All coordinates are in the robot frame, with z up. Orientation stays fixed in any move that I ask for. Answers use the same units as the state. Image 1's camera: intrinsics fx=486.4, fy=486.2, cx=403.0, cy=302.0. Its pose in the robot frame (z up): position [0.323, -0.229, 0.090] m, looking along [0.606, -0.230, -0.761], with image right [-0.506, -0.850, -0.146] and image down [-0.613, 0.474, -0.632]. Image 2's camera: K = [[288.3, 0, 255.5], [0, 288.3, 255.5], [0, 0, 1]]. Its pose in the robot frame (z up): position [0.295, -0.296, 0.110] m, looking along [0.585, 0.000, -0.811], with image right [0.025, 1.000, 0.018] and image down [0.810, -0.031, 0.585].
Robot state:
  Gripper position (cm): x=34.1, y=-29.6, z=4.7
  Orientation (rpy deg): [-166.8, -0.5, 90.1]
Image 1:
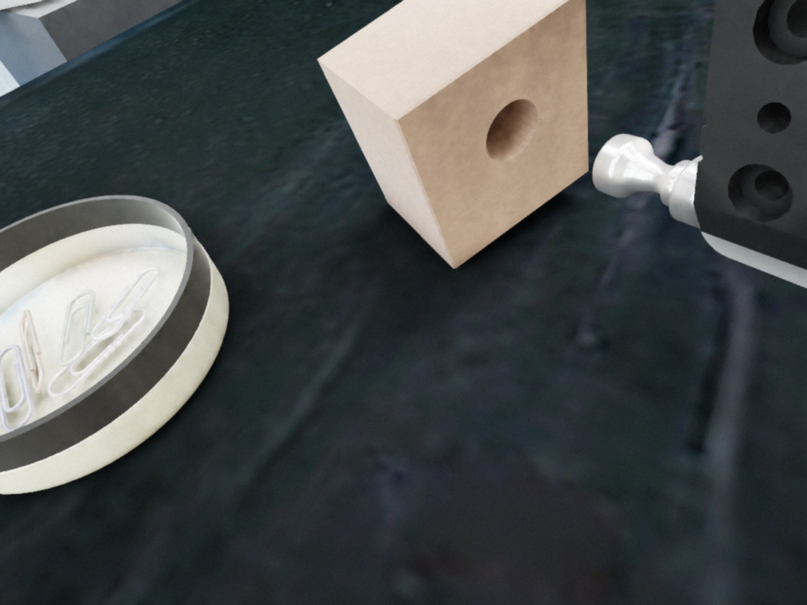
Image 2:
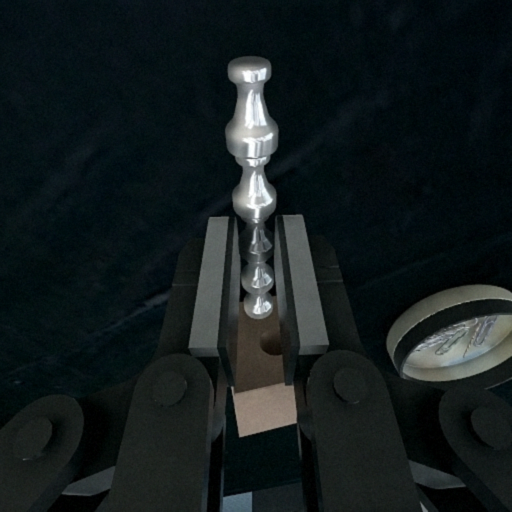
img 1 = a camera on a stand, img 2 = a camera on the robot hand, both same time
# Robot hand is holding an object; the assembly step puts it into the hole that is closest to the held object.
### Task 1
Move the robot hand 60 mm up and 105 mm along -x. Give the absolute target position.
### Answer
x=23.6, y=-29.6, z=10.7
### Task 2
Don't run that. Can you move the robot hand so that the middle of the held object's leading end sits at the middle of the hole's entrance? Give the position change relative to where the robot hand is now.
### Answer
x=2.1, y=0.7, z=0.0
